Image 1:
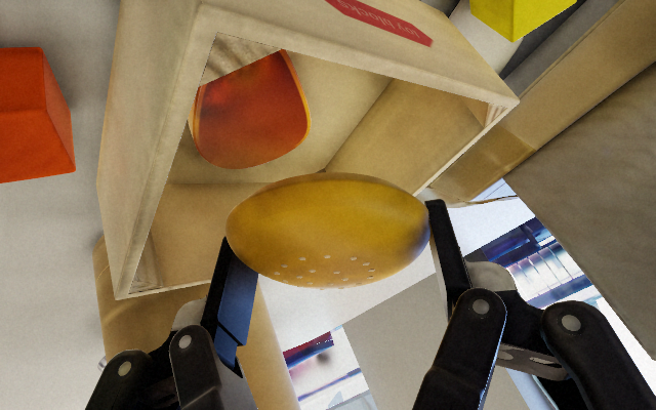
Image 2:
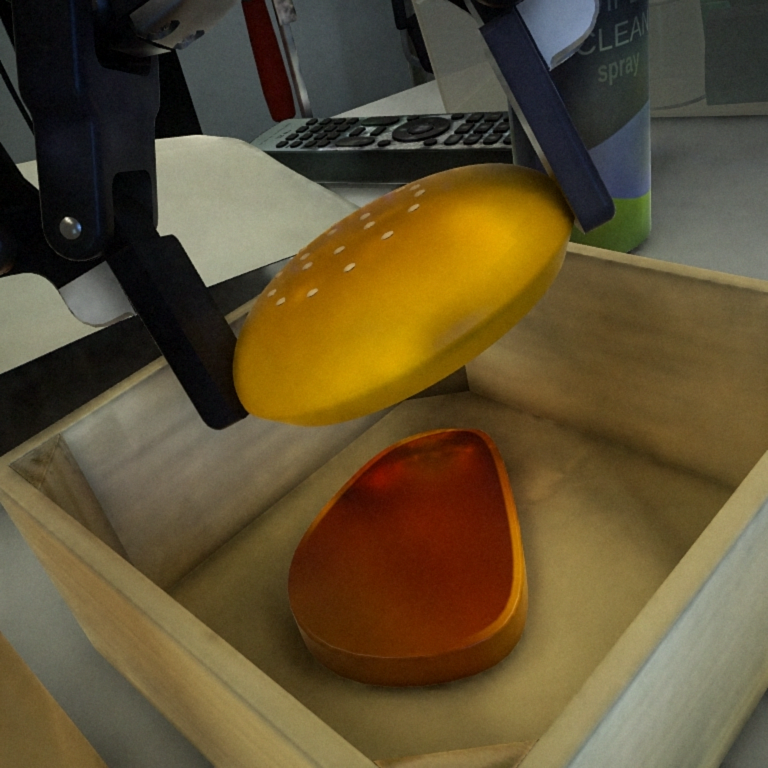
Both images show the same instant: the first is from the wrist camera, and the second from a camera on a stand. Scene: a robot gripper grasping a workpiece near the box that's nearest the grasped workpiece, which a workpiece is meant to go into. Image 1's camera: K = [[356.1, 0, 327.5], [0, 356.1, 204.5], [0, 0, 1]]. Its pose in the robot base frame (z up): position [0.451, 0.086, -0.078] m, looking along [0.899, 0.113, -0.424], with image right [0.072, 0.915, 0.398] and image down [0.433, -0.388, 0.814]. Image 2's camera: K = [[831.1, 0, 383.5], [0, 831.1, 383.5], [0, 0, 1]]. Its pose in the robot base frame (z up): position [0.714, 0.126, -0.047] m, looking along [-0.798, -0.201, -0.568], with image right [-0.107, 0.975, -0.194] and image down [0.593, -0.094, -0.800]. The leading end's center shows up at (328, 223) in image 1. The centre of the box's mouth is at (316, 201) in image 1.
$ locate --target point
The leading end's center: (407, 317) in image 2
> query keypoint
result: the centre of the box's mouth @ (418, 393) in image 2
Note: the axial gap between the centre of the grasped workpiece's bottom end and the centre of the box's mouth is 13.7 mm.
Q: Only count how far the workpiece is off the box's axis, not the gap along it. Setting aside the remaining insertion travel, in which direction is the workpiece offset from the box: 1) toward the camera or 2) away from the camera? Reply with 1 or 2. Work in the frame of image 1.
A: 1
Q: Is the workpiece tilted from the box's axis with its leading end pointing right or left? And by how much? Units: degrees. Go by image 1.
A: Right, 19.7°
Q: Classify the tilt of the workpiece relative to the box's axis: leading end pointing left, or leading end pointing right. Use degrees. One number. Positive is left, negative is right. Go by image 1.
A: -19.7
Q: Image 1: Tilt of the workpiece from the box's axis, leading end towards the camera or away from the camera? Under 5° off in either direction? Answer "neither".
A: Away
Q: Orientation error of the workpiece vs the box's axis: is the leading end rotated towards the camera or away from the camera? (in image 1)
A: Away
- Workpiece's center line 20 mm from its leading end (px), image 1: (331, 273)
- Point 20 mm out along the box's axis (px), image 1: (336, 243)
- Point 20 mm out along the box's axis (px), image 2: (400, 307)
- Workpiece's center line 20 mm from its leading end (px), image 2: (354, 231)
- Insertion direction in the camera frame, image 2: [0.19, 0.80, 0.57]
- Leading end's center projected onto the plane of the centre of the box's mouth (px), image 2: (419, 373)
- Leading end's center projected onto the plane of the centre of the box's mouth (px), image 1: (314, 194)
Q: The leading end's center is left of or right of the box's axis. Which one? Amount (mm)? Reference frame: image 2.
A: Right, 1.0 mm
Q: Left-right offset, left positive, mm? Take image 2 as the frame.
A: -1.0 mm
